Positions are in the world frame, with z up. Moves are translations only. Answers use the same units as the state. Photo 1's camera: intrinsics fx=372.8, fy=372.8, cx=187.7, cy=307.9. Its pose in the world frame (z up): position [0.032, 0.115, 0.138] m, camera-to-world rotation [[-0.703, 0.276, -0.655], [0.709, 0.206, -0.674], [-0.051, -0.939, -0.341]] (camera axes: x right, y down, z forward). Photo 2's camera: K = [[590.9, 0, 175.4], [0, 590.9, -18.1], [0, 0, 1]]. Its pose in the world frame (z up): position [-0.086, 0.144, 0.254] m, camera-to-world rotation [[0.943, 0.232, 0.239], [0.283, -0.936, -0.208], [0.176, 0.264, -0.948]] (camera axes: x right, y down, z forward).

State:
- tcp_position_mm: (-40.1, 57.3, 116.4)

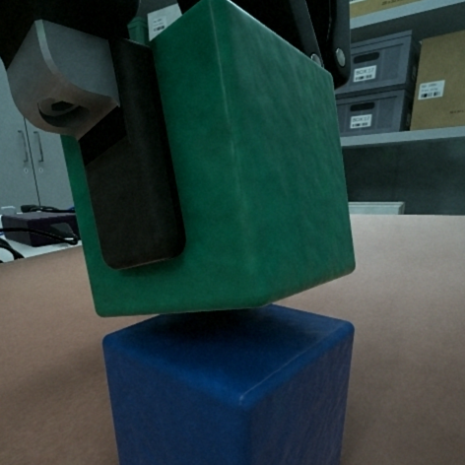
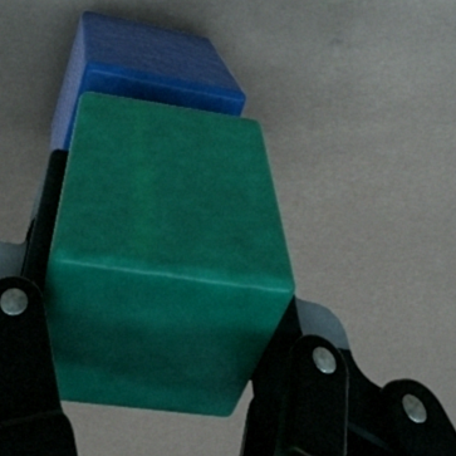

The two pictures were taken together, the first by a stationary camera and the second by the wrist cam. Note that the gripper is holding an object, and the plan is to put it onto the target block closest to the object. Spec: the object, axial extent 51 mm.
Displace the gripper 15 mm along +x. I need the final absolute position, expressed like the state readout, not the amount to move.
(-25.1, 57.3, 116.4)

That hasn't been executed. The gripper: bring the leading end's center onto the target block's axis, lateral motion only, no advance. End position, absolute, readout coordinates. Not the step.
(-40.4, 56.8, 116.4)
